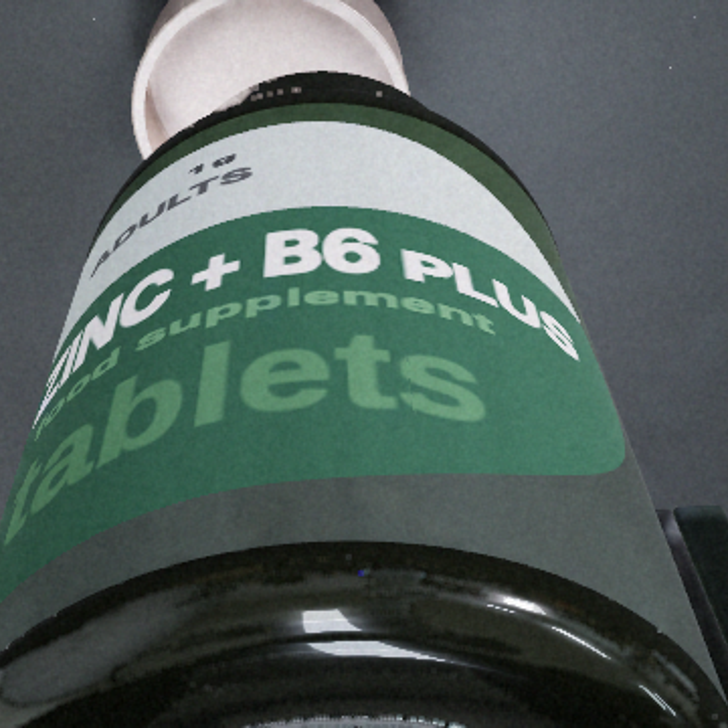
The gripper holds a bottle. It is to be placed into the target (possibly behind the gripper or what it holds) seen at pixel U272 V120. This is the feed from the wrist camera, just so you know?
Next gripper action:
Swing the bottle's tail end 3 degrees to the far side, pivoting on its leading end. Move the bottle 9.6 mm left and 7.5 mm to the far side. Then push it straight in.

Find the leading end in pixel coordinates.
(323, 219)

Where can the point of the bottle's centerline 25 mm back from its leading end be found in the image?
(325, 302)

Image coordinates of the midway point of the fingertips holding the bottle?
(338, 566)

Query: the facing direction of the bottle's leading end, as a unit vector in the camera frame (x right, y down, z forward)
[-0.04, -0.56, 0.83]

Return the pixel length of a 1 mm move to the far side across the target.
4.8

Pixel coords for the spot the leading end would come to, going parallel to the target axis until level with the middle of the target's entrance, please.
(325, 87)
